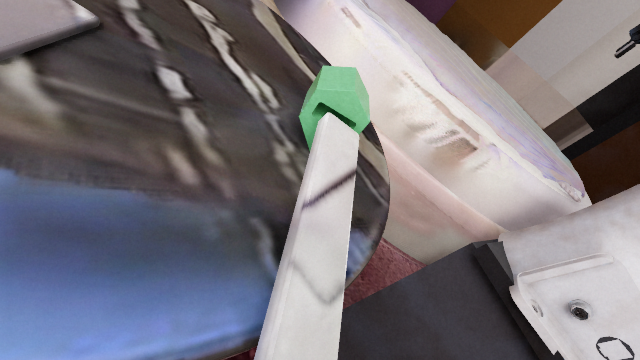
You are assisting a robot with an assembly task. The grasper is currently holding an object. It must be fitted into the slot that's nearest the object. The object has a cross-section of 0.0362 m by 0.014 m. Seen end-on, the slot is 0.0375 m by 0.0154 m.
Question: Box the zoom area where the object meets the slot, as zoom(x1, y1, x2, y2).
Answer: zoom(240, 50, 460, 270)
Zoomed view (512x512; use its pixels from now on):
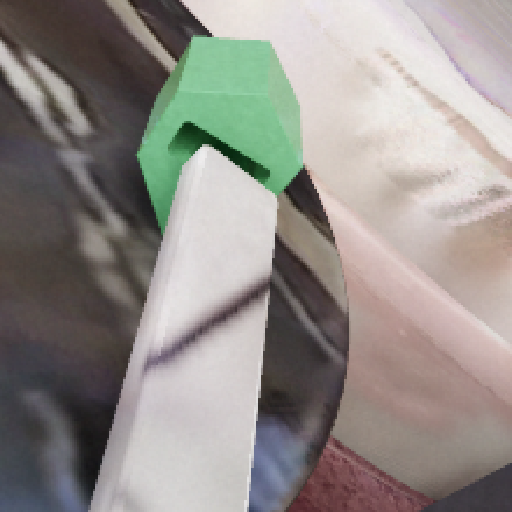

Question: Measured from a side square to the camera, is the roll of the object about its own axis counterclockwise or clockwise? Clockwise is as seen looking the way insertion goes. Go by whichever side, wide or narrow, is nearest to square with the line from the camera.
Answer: clockwise

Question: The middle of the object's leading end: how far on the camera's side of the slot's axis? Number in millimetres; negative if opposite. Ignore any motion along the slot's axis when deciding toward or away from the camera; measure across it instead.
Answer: -4.0

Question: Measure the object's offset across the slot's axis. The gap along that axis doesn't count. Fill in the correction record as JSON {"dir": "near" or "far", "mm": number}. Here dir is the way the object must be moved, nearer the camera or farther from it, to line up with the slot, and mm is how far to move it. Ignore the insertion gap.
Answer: {"dir": "near", "mm": 4.0}

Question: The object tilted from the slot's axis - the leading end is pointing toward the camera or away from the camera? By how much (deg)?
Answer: 6.1° toward

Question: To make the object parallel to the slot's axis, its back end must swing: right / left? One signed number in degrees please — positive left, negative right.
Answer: -2.0

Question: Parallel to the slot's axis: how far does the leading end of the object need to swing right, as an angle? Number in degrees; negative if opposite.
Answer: -2.0

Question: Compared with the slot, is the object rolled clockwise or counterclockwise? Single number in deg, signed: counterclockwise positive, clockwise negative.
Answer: -7.9

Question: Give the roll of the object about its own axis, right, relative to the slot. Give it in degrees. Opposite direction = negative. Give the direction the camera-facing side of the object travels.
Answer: +7.9
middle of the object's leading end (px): [231, 179]
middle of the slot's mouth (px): [218, 161]
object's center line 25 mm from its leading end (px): [223, 223]
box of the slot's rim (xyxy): [167, 121, 269, 198]
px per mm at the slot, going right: 2.7
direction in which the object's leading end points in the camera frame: [0.16, -0.73, 0.67]
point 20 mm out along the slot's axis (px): [214, 190]
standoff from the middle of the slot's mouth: 4.5 mm
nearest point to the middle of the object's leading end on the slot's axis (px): [217, 167]
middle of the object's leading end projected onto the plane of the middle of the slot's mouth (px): [232, 173]
